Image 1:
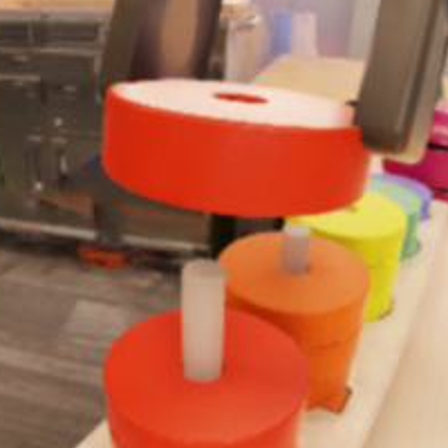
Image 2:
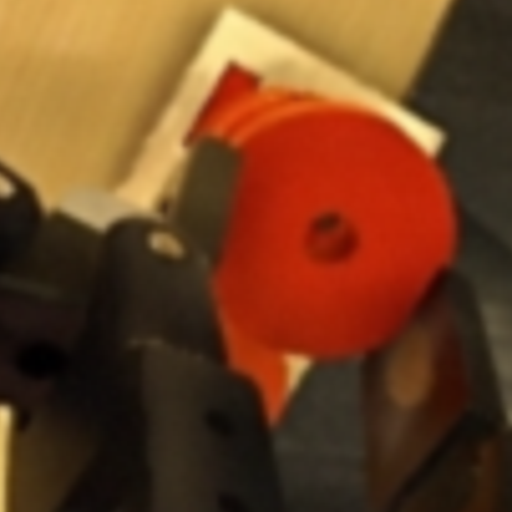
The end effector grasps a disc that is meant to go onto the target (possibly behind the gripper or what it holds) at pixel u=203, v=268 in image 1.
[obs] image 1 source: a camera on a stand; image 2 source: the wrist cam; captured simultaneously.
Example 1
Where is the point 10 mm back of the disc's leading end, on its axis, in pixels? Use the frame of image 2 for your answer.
[328, 238]

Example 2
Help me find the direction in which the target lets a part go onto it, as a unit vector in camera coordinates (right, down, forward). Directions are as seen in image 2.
[-0.04, -0.25, 0.97]

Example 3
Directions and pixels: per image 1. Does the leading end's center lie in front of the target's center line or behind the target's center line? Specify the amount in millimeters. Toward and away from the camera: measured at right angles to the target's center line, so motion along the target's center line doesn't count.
1.5 mm in front

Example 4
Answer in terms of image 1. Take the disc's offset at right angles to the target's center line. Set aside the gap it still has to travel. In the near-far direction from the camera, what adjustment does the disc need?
Move it farther from the camera.

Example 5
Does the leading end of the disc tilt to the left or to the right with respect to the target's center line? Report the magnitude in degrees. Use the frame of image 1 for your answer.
3° left

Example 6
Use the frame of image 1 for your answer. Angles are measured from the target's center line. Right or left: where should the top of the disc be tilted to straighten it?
left

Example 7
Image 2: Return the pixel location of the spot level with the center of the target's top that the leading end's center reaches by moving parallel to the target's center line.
[302, 202]

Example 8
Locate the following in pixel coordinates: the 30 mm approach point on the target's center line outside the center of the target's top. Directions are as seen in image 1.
[212, 75]

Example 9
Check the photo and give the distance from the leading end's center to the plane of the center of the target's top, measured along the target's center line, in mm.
17.1

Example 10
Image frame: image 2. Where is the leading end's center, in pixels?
[320, 219]

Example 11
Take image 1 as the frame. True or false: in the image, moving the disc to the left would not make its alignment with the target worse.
True

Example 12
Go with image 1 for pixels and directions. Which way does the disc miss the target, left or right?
right

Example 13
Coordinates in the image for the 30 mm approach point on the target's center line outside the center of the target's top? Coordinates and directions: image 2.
[363, 246]

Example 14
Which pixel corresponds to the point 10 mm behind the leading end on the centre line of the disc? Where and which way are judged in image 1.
[242, 100]

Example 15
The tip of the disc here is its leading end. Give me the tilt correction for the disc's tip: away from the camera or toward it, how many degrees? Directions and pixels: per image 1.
Away from the camera, 5°

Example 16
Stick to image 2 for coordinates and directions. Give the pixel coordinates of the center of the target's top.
[325, 211]

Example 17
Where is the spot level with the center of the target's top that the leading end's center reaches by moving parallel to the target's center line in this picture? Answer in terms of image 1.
[228, 274]

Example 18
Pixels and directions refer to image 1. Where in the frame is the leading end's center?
[234, 170]
